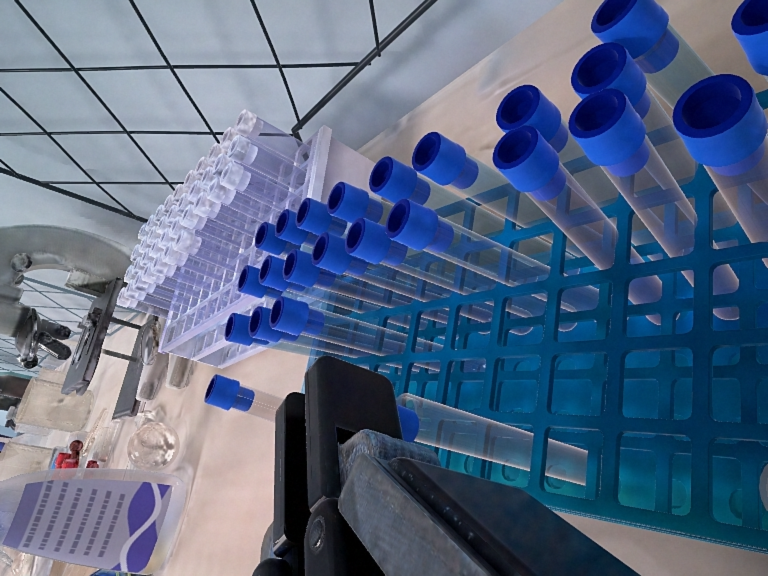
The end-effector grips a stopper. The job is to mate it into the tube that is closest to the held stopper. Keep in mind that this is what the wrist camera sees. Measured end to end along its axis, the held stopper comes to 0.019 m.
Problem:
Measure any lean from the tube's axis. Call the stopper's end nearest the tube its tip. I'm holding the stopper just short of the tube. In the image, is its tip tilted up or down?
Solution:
Down
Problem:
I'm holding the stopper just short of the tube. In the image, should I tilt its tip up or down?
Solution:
Up
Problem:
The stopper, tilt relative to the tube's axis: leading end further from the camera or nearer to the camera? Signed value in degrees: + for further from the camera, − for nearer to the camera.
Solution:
-10.5
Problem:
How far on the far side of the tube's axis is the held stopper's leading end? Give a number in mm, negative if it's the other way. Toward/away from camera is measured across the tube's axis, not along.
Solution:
-6.4
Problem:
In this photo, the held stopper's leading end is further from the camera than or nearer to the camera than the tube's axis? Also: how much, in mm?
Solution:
nearer, 6.4 mm
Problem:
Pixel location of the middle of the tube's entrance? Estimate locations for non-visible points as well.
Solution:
(402, 414)
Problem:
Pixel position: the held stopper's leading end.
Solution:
(409, 430)
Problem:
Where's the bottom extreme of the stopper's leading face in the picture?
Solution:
(403, 449)
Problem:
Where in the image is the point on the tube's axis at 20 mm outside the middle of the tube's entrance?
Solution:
(343, 397)
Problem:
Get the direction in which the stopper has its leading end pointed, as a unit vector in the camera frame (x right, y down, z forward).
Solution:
[0.84, 0.40, 0.37]
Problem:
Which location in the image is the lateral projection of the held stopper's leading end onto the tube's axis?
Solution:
(397, 413)
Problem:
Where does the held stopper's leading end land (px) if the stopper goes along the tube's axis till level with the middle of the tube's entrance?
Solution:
(414, 431)
